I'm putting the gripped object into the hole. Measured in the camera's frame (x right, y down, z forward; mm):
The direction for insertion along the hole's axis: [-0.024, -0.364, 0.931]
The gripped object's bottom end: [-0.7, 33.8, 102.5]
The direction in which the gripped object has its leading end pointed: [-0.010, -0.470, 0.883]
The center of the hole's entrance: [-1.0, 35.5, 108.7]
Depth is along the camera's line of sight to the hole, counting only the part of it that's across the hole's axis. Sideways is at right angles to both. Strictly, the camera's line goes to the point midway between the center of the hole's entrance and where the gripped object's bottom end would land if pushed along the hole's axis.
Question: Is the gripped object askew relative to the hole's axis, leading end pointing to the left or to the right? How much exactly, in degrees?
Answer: Right, 1°
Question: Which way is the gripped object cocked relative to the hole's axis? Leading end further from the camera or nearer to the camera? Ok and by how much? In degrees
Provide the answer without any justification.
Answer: Nearer, 7°
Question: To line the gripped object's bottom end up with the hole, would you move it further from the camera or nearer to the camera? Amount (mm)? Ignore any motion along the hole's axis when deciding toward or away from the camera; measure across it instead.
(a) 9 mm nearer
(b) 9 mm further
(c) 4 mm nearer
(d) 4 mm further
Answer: d
